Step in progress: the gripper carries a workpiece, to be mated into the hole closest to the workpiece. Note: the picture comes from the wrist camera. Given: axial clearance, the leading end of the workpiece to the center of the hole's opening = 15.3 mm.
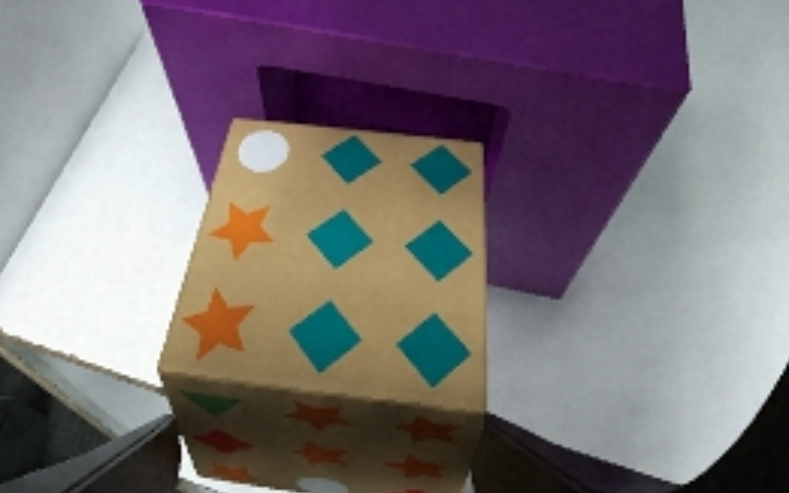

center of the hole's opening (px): (378, 148)
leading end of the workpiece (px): (354, 198)
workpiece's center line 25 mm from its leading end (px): (342, 292)
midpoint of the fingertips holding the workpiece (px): (318, 431)
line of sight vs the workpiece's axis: 56°
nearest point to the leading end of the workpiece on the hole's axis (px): (367, 202)
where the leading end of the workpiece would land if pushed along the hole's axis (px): (366, 145)
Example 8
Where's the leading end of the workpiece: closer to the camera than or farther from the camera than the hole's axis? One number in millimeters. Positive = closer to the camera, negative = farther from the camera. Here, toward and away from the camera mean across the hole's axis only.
+0.5
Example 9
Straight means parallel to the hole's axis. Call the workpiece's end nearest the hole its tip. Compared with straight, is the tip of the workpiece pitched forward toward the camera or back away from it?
The tip is pitched back away from the camera.
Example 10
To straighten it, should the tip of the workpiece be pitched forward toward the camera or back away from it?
The tip should be pitched forward toward the camera.
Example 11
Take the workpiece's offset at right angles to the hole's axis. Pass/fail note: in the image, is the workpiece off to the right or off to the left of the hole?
Off to the left
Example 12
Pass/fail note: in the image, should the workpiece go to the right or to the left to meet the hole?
To the right
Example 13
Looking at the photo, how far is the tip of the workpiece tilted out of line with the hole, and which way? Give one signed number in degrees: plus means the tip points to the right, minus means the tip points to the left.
-4°
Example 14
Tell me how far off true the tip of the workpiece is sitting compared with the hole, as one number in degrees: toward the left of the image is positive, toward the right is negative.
4°
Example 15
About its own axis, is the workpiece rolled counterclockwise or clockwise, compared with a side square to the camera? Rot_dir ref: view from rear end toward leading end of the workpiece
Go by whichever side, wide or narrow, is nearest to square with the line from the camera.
counterclockwise
